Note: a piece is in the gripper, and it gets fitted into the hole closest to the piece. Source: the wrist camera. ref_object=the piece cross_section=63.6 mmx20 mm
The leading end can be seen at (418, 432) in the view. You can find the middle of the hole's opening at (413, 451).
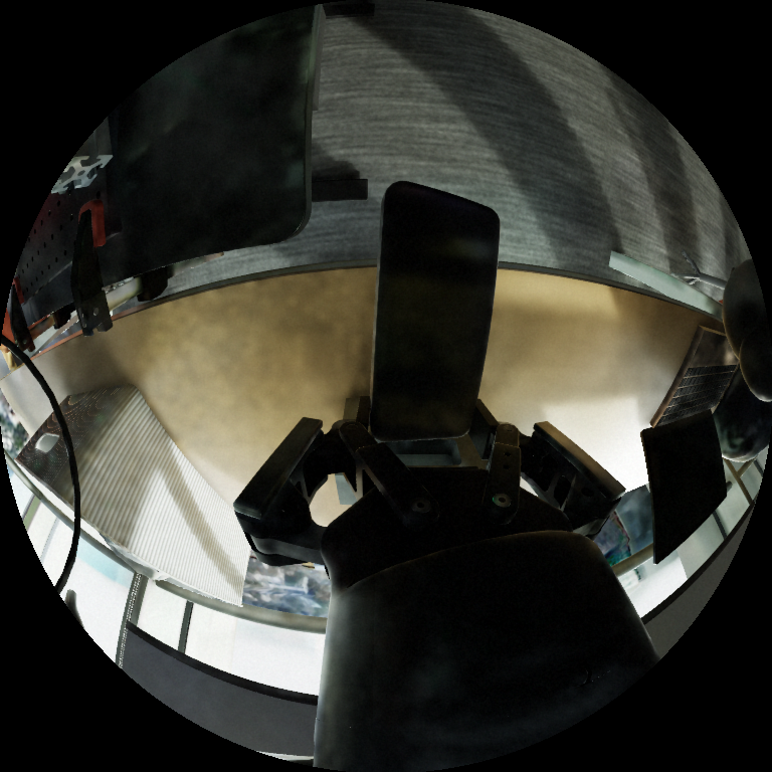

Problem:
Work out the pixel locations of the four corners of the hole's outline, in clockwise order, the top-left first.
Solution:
(365, 438), (456, 439), (462, 464), (364, 464)
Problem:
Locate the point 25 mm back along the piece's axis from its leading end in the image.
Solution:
(423, 398)
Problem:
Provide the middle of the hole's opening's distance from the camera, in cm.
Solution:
18.8 cm
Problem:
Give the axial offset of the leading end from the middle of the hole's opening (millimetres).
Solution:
21
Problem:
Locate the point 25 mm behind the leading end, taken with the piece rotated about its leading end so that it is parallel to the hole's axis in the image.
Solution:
(424, 403)
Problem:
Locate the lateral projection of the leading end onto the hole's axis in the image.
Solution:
(417, 432)
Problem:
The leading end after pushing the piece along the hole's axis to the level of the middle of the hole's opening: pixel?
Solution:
(414, 452)
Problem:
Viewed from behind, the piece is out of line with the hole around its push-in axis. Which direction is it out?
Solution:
Counterclockwise
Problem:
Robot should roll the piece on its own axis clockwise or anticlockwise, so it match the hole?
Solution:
clockwise
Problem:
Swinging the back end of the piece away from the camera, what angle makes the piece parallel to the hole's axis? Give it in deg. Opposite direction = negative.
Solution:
-10.6
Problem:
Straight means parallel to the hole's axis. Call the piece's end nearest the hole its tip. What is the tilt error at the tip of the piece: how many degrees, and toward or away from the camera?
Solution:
10.6° toward the camera
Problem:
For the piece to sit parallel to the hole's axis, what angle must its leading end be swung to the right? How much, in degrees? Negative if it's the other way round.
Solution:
-2.7
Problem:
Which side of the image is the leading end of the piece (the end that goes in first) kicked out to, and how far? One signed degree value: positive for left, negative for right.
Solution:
-2.7°
